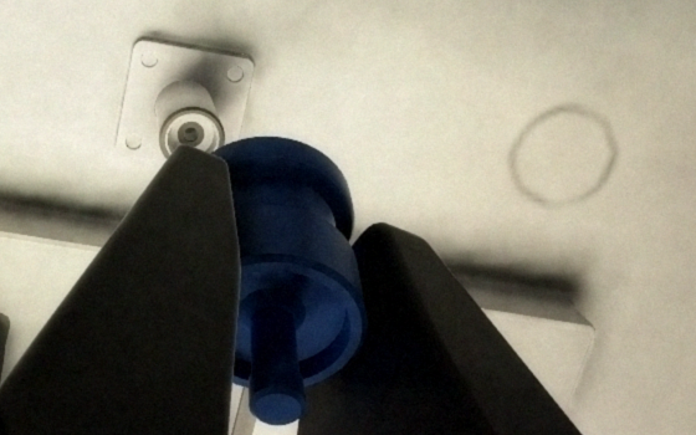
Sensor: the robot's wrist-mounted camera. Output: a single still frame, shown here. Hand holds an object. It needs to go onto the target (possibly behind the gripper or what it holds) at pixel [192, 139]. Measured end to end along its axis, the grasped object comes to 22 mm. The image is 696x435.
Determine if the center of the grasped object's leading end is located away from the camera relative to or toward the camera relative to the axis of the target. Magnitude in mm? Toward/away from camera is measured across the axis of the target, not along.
toward, 3.5 mm
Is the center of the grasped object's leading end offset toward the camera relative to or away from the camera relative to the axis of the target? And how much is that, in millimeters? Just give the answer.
toward, 3.5 mm
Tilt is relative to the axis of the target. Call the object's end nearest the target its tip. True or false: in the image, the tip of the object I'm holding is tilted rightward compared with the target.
True
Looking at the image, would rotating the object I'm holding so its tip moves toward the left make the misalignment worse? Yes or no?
No
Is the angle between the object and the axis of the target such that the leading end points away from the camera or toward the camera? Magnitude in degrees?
toward, 12°
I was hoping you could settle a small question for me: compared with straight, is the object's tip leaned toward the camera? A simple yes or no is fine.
Yes
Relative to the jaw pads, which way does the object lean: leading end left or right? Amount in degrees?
right, 1°
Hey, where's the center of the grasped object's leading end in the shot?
(264, 204)
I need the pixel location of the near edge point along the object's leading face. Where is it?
(239, 136)
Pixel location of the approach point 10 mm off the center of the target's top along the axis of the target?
(198, 165)
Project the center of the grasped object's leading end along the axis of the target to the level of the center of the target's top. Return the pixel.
(221, 102)
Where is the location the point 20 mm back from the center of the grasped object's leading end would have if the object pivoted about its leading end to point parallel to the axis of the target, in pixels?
(314, 320)
